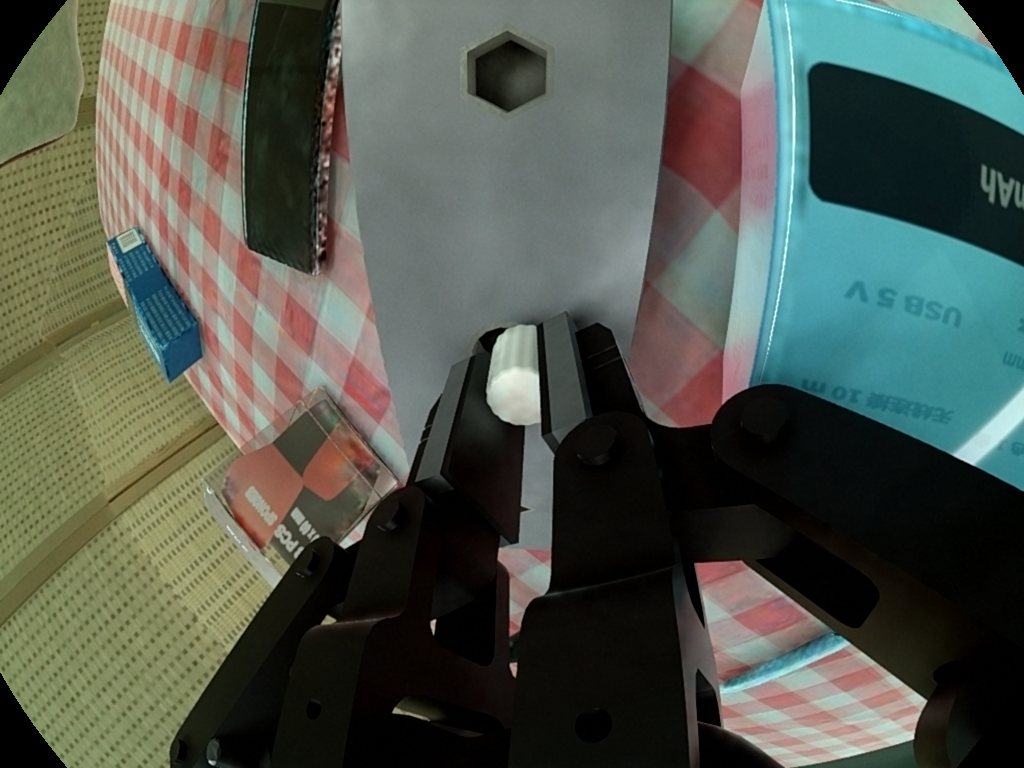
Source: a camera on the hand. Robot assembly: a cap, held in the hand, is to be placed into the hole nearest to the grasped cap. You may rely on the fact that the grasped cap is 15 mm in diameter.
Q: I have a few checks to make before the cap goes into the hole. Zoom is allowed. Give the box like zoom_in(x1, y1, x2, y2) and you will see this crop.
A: zoom_in(440, 250, 620, 430)
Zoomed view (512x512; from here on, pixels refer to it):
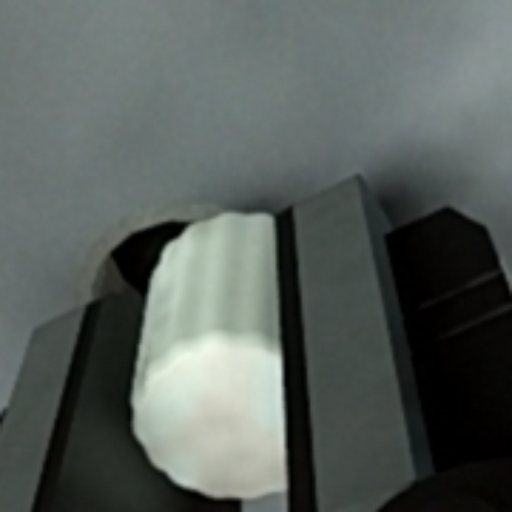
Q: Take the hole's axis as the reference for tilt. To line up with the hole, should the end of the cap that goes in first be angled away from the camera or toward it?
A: toward
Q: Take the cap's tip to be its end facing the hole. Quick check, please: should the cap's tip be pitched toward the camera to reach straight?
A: Yes
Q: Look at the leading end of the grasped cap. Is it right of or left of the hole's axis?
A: Right
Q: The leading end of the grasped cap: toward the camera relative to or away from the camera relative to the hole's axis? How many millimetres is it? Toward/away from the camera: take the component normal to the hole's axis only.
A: Toward, 3.9 mm
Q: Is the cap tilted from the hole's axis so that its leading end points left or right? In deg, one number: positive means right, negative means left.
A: 1
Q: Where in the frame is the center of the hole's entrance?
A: x=190, y=305
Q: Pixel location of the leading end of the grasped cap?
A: x=244, y=289
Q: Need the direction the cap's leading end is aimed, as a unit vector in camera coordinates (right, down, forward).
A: [0.06, -0.57, 0.82]
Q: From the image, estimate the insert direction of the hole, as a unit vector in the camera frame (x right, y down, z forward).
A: [0.06, -0.62, 0.78]
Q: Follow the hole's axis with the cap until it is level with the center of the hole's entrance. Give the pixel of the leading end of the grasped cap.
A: x=245, y=272
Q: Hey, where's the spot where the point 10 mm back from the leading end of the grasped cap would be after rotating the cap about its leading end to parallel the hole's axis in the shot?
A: x=239, y=363
